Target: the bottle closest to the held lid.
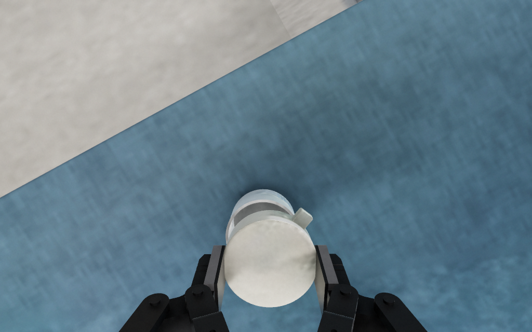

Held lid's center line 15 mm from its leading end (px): [270, 262]
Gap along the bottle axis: 0.0087 m
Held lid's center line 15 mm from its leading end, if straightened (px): [269, 258]
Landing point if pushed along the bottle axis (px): [269, 246]

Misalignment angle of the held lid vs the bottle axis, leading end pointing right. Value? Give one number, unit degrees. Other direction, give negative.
0.0

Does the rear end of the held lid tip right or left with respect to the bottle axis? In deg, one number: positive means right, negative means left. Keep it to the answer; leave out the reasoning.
0.0
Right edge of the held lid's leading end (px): [312, 249]
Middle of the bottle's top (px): [263, 236]
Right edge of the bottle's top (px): [300, 235]
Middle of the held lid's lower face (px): [269, 250]

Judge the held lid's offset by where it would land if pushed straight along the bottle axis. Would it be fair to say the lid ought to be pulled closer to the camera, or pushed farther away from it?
pulled

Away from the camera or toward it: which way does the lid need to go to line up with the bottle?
toward
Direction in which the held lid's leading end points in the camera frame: [-0.01, -0.21, 0.98]

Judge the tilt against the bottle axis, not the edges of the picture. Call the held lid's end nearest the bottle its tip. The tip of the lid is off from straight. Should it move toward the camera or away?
away

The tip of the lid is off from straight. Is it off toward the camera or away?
toward
